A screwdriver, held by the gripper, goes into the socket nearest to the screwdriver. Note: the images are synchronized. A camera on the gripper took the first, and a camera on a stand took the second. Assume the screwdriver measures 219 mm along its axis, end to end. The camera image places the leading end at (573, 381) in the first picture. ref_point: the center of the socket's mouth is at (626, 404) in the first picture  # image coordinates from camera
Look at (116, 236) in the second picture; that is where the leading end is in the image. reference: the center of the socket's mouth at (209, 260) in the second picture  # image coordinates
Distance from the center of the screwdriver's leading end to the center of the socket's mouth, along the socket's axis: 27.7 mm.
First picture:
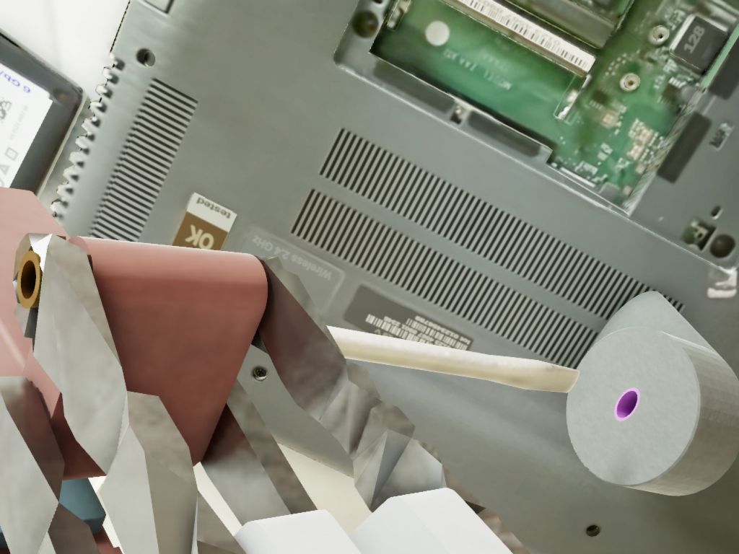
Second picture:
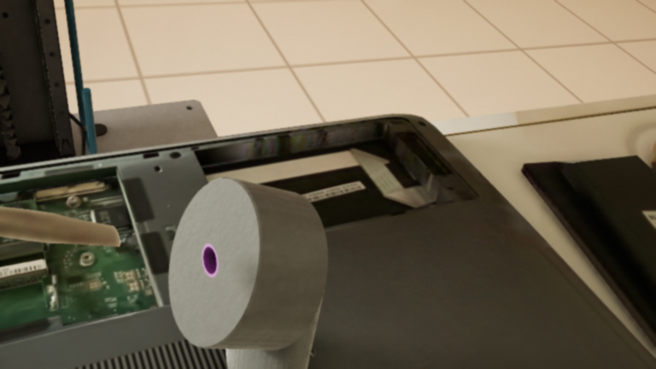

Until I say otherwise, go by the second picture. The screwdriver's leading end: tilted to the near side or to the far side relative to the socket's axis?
Far side

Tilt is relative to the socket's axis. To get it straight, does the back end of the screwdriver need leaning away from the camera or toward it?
Away from the camera

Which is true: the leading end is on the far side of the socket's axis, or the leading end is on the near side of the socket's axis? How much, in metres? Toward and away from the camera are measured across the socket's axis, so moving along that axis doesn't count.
Far side, 0.001 m

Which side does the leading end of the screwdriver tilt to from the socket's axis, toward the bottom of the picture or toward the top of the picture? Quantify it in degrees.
Up, 1 degree
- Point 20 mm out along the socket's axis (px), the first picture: (582, 392)
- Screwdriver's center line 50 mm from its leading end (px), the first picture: (434, 360)
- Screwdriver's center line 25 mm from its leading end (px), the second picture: (16, 223)
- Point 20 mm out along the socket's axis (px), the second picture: (144, 252)
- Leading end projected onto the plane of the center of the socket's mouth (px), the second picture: (209, 249)
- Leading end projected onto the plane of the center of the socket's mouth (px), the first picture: (635, 399)
